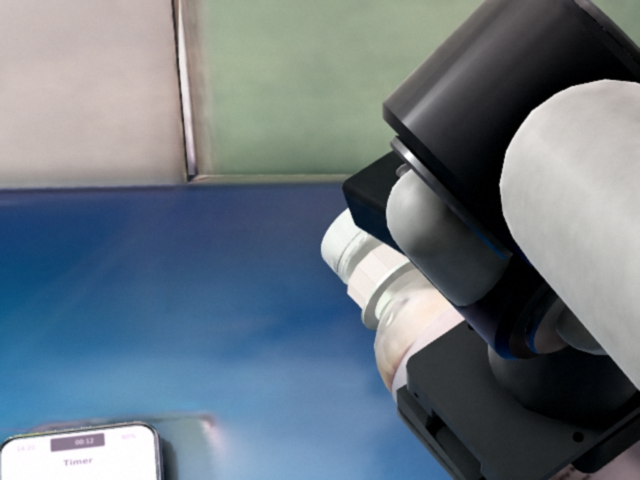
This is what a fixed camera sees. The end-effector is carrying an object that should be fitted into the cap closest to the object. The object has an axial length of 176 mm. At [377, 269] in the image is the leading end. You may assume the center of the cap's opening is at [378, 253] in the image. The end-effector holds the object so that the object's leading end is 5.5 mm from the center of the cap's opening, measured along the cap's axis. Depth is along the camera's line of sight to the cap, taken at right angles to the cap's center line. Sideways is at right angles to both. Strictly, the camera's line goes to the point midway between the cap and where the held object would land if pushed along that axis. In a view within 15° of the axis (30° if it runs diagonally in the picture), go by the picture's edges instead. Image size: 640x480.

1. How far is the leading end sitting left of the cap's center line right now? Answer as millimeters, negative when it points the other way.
5.1

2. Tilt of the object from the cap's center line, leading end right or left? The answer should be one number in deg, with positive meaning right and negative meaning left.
-2

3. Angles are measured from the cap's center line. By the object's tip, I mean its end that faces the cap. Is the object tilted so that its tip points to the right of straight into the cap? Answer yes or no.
no
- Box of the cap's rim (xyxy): [346, 222, 409, 282]
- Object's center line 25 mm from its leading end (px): [414, 307]
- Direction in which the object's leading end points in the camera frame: [-0.61, -0.63, 0.48]
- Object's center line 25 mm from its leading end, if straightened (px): [413, 308]
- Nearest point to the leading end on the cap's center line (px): [386, 261]
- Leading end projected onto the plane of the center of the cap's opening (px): [369, 261]
